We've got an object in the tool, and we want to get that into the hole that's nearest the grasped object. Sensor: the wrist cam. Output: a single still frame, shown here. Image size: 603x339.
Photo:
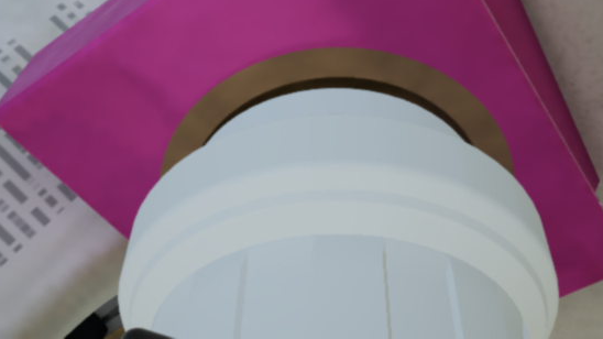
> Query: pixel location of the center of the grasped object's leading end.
(334, 206)
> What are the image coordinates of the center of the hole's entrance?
(336, 206)
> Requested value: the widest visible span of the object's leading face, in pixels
293
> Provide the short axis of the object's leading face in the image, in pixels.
209
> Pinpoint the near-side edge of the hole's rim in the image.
(331, 77)
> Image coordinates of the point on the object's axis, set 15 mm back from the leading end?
(335, 265)
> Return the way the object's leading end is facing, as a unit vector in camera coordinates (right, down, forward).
[0.02, -0.64, 0.77]
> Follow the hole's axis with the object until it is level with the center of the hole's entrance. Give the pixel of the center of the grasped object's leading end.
(334, 195)
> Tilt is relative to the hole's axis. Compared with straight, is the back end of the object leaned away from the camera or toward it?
Away from the camera
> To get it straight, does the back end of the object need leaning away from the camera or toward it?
Toward the camera
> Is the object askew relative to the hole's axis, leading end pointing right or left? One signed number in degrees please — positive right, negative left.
1
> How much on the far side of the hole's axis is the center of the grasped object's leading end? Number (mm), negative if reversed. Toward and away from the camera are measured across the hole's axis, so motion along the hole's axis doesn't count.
-3.0
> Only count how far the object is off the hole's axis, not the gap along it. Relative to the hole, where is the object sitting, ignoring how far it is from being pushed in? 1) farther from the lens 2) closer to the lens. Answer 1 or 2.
2
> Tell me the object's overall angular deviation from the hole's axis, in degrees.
6
